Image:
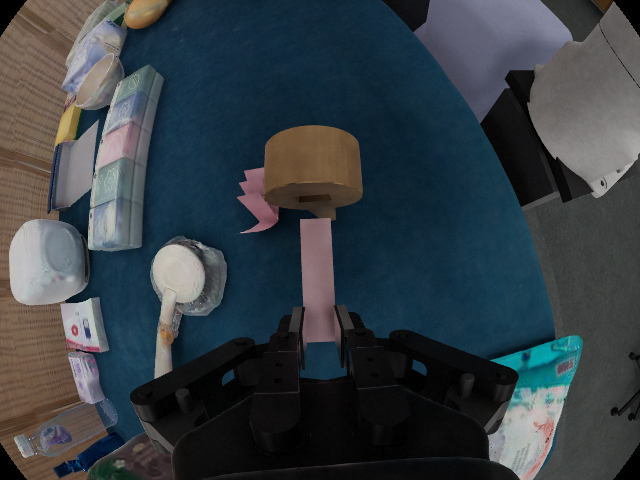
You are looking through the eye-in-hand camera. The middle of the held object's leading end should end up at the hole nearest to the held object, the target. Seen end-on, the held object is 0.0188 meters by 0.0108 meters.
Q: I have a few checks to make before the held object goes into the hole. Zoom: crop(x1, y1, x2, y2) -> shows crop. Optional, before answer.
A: crop(210, 150, 390, 330)
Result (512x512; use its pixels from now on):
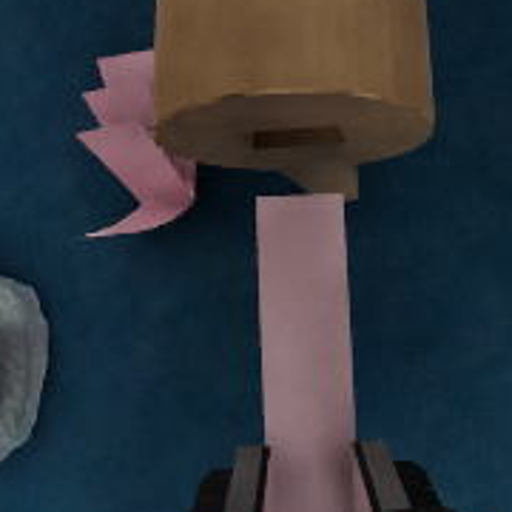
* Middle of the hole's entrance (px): (293, 138)
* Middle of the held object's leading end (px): (299, 201)
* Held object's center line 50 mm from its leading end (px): (310, 428)
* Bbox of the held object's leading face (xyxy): [256, 193, 342, 209]
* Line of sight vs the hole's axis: 74.2°
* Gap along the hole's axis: 14.2 mm
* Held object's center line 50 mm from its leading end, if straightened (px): (306, 427)
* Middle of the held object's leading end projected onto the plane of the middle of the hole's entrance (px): (298, 140)
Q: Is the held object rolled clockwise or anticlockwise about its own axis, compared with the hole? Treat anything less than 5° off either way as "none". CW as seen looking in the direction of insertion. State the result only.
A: Clockwise
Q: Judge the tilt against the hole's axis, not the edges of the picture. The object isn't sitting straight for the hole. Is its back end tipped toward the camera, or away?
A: Toward
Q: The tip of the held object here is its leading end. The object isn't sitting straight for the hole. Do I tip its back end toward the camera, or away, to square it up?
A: Away
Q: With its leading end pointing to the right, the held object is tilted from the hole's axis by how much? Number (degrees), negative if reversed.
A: -0.9
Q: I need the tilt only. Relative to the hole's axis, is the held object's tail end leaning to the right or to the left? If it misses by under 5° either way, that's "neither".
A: neither
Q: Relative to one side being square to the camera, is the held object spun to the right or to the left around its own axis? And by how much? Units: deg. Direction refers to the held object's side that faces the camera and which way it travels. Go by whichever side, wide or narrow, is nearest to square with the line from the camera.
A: Left, 0.3°
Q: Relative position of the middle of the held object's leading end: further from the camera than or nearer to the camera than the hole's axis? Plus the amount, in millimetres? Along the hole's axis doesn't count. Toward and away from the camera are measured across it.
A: Hard to tell from this view: somewhere between 4.0 mm nearer and 7.0 mm further. I'd look again from closer, or from another side.
